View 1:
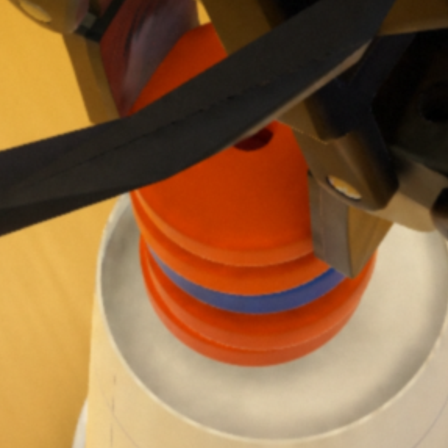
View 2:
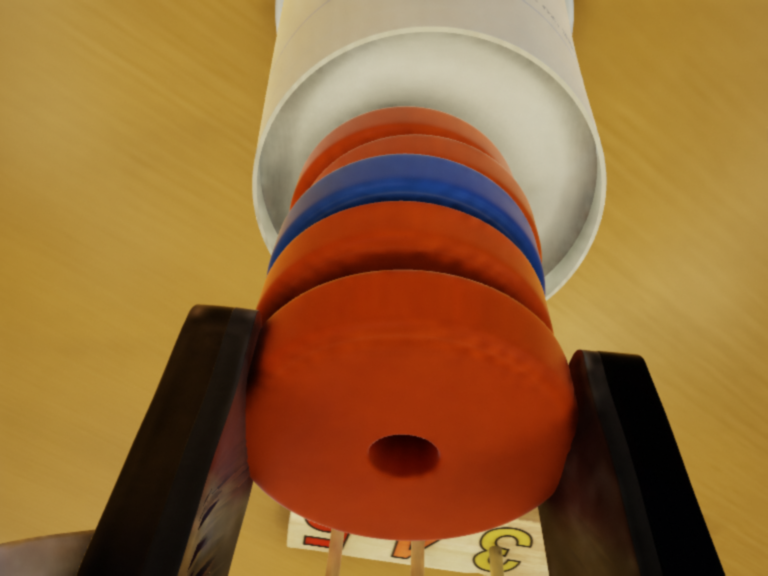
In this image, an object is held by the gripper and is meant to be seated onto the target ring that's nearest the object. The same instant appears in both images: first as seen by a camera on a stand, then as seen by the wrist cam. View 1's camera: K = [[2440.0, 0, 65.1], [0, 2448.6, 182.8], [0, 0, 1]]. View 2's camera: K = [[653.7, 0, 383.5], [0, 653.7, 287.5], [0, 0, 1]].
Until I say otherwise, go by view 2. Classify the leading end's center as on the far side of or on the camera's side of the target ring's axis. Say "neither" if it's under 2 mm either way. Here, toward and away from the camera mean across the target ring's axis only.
neither

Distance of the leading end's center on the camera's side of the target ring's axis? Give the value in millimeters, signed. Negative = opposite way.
+0.2

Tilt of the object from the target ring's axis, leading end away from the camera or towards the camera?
Towards

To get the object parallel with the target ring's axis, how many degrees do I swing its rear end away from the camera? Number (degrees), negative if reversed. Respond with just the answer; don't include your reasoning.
-4

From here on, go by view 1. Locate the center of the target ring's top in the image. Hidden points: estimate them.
(249, 159)

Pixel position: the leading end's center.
(253, 151)

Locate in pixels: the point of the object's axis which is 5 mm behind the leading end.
(251, 139)

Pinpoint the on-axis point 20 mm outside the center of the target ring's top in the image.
(245, 99)

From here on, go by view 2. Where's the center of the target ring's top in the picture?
(400, 371)

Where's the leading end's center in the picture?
(405, 386)

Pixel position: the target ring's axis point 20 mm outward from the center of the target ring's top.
(395, 514)

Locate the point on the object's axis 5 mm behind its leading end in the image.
(404, 421)

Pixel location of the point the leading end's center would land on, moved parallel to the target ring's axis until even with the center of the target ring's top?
(405, 370)

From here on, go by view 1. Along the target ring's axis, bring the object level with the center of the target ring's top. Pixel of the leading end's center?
(253, 159)
